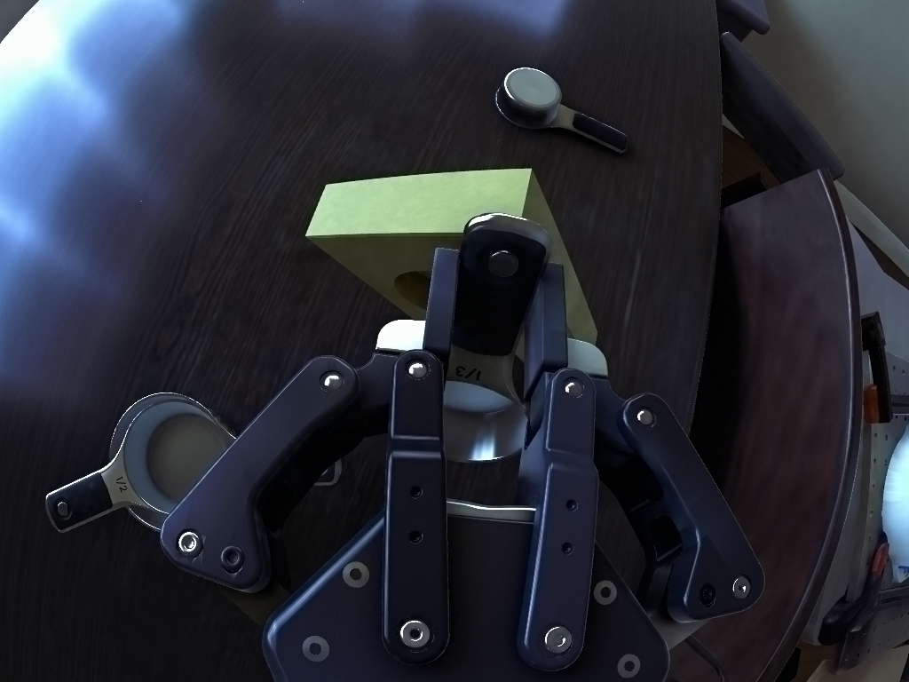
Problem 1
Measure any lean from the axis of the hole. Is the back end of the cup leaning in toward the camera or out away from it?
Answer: toward

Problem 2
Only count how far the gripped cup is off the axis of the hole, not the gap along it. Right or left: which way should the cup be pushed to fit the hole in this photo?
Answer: It should be pushed to the left.
